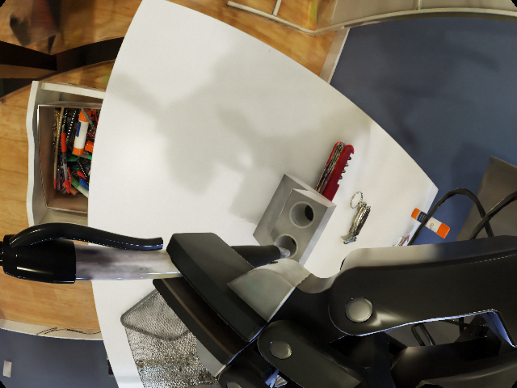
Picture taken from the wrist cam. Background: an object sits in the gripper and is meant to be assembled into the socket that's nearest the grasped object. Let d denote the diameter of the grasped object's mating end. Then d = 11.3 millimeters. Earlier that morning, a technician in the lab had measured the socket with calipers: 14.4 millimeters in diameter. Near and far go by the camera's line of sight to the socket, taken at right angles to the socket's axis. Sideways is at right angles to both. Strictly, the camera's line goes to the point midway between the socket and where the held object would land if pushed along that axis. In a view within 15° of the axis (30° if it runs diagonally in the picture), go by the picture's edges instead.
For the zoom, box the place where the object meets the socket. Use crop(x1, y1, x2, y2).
crop(250, 200, 350, 300)
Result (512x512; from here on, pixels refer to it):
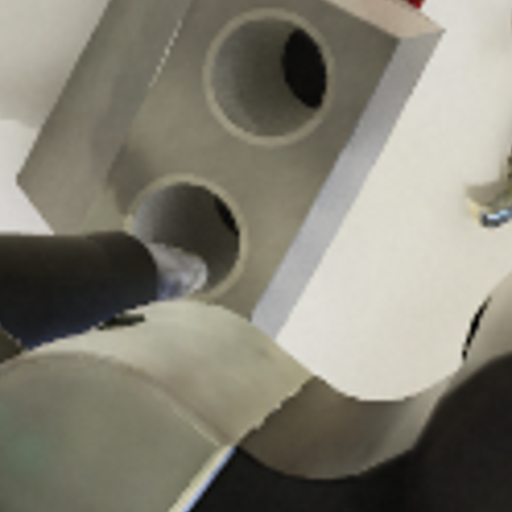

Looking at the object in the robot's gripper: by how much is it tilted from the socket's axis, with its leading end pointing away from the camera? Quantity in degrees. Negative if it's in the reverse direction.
-0.3

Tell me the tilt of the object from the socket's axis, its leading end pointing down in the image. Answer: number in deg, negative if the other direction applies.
11.0

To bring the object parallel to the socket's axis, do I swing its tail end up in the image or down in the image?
down

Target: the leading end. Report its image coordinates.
(192, 271)

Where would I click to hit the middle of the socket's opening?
(184, 239)

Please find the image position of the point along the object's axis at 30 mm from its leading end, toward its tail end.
(63, 287)

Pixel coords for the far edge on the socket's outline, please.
(140, 266)

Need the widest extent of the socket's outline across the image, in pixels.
114 px

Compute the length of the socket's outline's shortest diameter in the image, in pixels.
105 px

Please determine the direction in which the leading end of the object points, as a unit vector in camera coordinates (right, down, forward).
[0.55, 0.18, 0.82]

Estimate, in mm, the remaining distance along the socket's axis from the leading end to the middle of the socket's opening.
0.6 mm

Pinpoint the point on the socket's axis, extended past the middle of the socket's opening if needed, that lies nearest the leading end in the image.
(183, 240)

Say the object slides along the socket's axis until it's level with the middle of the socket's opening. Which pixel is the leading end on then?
(194, 270)
